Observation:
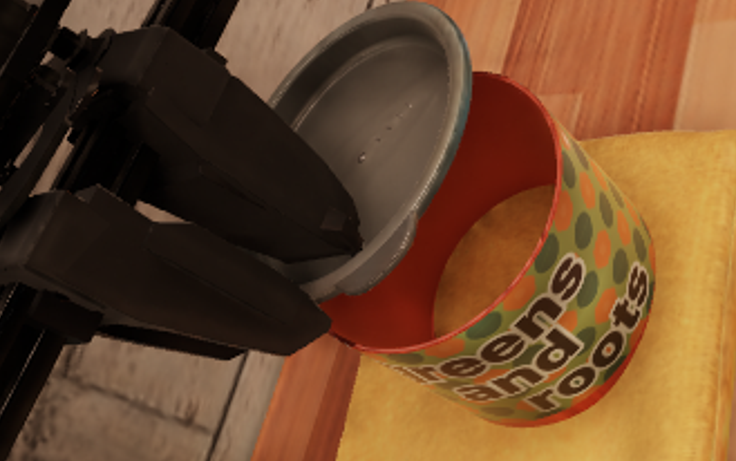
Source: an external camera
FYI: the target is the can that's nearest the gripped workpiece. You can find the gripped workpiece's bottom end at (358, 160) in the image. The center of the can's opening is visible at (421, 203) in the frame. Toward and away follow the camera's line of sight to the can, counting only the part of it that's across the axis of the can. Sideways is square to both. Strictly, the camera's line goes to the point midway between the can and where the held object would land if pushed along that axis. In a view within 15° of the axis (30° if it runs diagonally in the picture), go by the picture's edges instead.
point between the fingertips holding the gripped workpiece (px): (307, 291)
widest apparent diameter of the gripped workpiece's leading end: 287 px
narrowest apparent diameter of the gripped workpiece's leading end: 157 px
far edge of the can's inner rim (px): (344, 142)
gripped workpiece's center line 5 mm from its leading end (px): (340, 149)
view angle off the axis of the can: 44°
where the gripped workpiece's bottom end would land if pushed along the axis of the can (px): (400, 193)

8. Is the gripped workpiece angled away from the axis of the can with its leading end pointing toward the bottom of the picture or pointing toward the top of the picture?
up

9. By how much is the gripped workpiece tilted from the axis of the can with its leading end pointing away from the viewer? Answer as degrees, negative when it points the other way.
-8

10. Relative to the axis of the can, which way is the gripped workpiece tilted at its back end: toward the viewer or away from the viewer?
away

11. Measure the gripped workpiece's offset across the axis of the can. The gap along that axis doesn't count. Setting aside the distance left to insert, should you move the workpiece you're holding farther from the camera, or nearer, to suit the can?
Nearer
